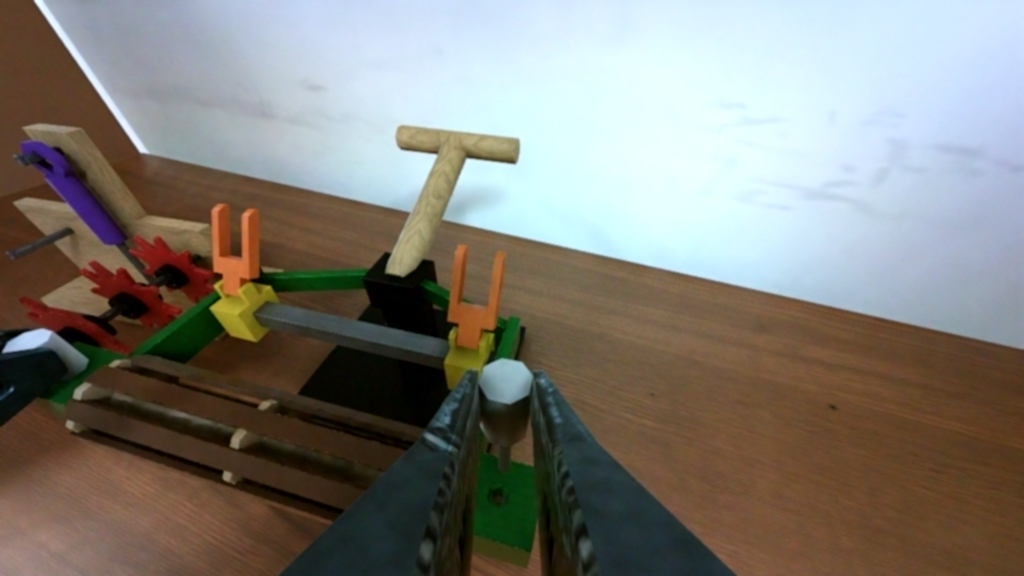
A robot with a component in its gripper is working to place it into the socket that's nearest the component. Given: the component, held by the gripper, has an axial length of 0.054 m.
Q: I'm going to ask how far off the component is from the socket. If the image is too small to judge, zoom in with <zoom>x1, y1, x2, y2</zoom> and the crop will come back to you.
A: <zoom>450, 430, 550, 530</zoom>
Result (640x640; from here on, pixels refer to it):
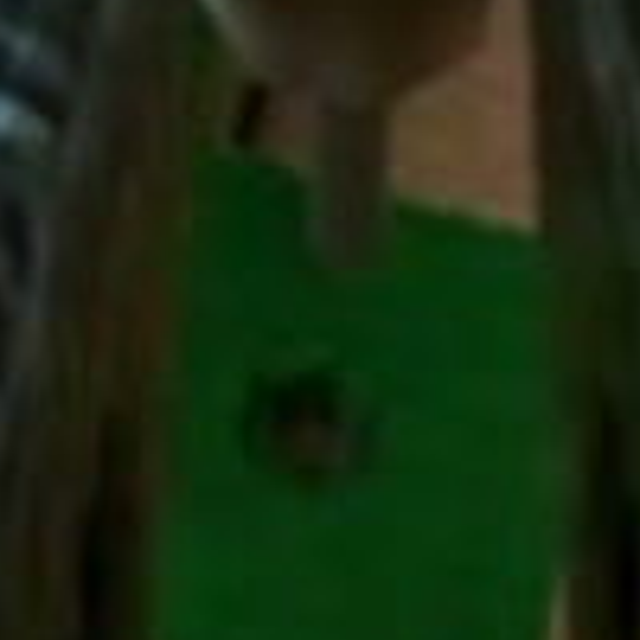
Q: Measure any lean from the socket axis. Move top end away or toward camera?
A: toward
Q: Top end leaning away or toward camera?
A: away
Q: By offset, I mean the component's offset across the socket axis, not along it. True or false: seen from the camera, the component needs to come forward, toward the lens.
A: True
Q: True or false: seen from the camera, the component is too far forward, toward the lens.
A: False
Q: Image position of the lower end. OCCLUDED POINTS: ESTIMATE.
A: (347, 265)
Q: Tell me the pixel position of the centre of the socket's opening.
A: (307, 420)
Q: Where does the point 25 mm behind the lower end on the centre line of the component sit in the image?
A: (351, 37)
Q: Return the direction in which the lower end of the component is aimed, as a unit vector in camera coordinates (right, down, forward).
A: [-0.02, 0.79, 0.62]
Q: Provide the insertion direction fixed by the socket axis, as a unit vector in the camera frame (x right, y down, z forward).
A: [-0.03, 0.75, 0.66]
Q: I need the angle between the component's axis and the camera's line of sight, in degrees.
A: 23.7 deg
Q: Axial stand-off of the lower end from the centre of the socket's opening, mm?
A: 13 mm
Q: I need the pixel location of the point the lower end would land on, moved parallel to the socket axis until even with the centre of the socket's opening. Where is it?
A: (344, 350)
